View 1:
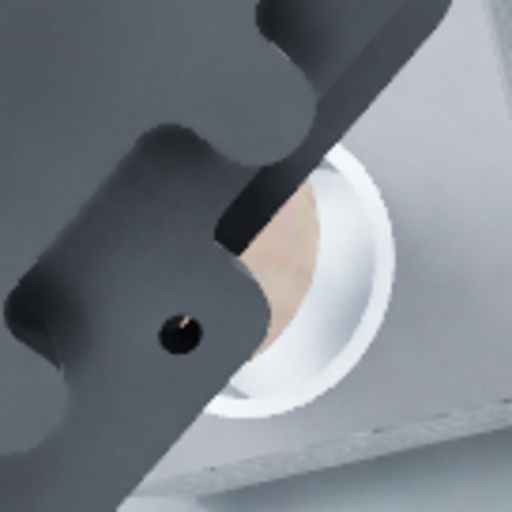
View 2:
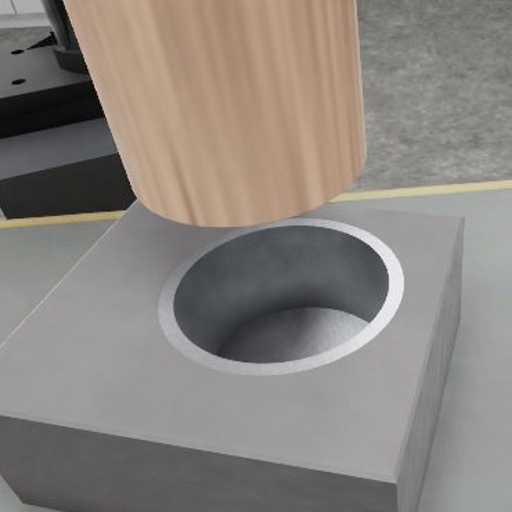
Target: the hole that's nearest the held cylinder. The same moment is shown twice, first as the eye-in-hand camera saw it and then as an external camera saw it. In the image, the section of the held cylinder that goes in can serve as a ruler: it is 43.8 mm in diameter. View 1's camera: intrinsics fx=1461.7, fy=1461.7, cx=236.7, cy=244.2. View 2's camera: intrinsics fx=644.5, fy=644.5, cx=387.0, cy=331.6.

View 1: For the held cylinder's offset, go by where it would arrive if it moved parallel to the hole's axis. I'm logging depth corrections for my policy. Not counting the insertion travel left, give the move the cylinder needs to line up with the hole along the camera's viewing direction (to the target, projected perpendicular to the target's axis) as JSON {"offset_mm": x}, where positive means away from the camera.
{"offset_mm": 3}
